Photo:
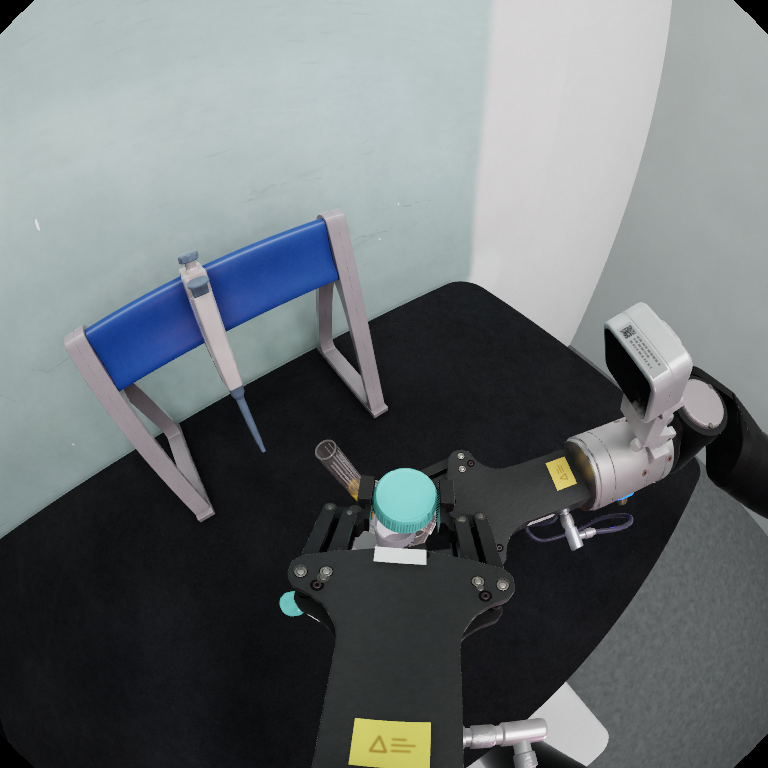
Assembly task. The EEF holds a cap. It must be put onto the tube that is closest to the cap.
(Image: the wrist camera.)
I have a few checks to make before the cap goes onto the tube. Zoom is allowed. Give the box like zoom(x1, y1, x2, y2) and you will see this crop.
zoom(370, 470, 470, 570)
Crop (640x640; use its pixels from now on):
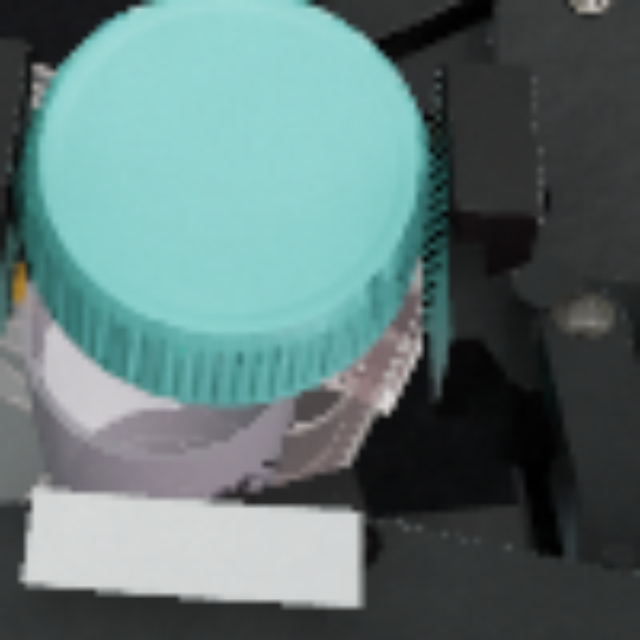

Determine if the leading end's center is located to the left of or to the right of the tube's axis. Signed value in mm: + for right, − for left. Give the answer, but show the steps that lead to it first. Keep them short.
Leading end at (222, 221), tube at (165, 324)
Gap along the axis ≈ 27.1 mm
Pushed straight on, it lands at (210, 313)
Its miss has a component of 43.7 px right
Scale that way ≈ 10.4 px/mm
Offset = 43.7 / 10.4 = 4.2 mm
Answer: 4.2

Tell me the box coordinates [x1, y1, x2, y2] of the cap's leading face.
[22, 45, 419, 408]

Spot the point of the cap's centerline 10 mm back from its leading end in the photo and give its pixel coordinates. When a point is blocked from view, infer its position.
(227, 175)

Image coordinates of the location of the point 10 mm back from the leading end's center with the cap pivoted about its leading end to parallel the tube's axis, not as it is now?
(226, 181)
